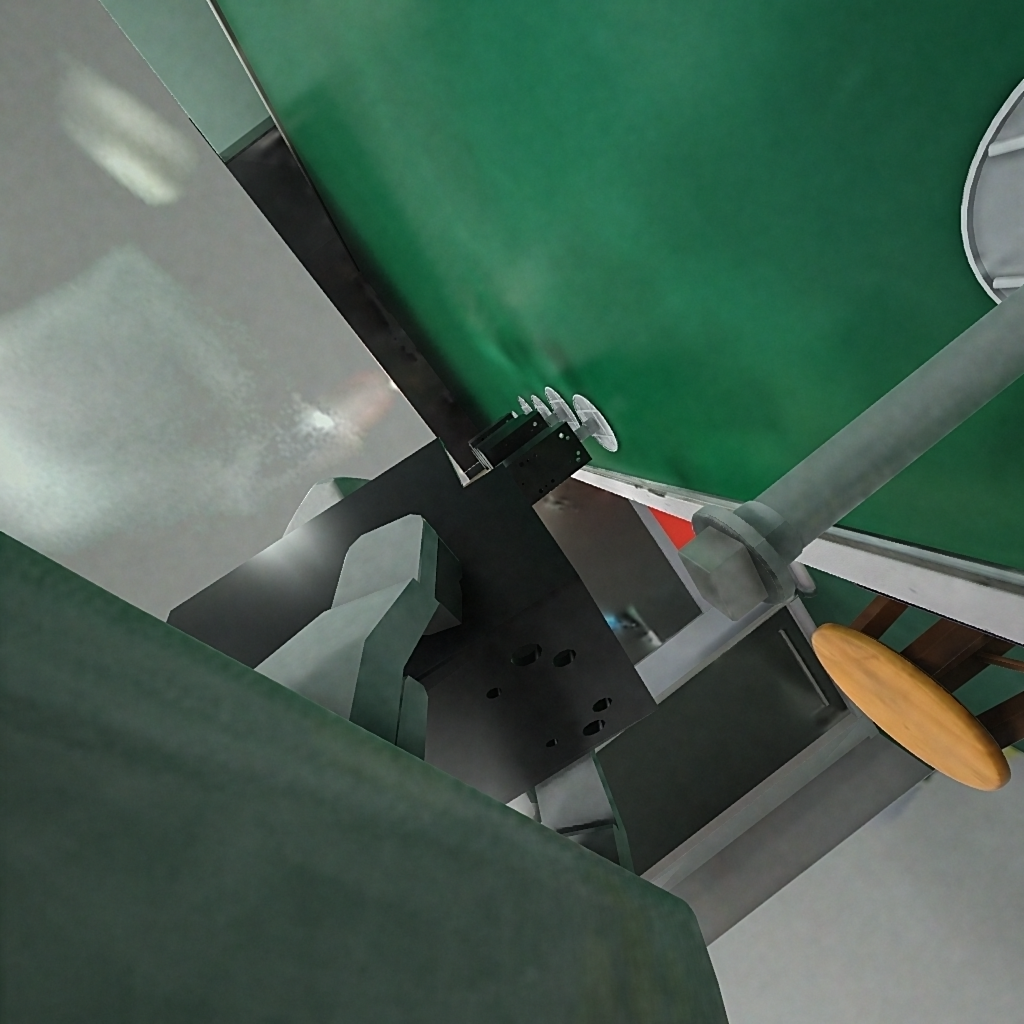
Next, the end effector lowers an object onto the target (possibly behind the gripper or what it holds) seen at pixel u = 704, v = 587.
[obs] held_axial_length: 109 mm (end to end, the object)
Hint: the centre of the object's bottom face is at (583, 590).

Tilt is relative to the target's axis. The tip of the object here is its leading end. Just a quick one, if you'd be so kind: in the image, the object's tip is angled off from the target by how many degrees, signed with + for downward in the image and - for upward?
+5°
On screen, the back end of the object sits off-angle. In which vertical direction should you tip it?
Down
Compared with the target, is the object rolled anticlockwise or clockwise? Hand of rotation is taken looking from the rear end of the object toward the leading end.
Clockwise
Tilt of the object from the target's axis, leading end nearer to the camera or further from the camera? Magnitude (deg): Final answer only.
0 degrees
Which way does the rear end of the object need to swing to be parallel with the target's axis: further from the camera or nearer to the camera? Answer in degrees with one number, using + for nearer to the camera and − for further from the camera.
0
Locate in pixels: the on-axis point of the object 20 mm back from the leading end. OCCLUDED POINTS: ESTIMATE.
(516, 632)
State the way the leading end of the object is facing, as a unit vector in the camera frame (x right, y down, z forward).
[0.84, -0.54, -0.02]
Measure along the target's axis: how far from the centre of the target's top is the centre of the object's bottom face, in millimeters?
23.4 mm
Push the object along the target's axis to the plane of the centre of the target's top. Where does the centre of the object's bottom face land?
(658, 533)
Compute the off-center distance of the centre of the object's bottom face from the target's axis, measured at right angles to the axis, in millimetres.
16.7
